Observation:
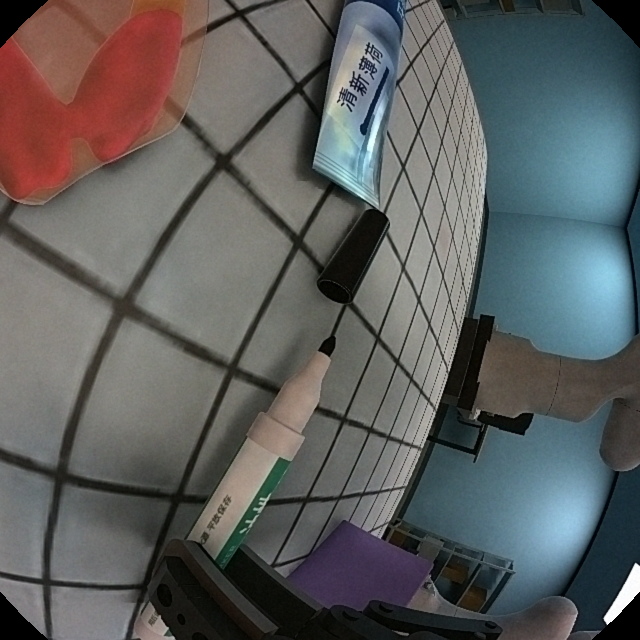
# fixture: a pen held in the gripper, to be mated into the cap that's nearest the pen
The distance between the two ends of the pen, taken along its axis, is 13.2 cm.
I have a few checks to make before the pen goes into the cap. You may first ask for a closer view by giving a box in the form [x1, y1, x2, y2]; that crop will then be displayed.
[240, 260, 450, 470]
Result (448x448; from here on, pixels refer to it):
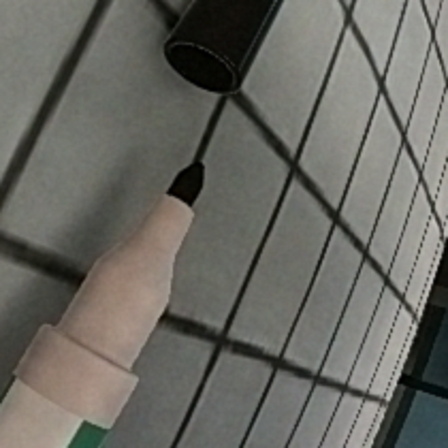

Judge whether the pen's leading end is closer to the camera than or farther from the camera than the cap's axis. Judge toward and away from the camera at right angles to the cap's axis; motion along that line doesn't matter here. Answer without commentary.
Closer

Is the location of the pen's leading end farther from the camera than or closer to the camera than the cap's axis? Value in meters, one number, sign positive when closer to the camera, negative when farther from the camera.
0.007

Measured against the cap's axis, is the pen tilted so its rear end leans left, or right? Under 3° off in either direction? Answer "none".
none

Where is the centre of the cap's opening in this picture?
[200, 68]

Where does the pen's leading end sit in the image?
[199, 163]

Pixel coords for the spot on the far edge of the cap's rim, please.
[194, 82]

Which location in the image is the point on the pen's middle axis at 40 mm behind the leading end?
[60, 403]

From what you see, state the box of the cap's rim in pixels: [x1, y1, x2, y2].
[170, 44, 232, 90]

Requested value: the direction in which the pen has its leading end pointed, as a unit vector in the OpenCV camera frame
[0.48, -0.80, 0.35]

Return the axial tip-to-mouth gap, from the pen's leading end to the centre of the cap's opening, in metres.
0.018 m

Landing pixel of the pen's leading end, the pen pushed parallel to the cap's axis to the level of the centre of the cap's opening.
[249, 72]
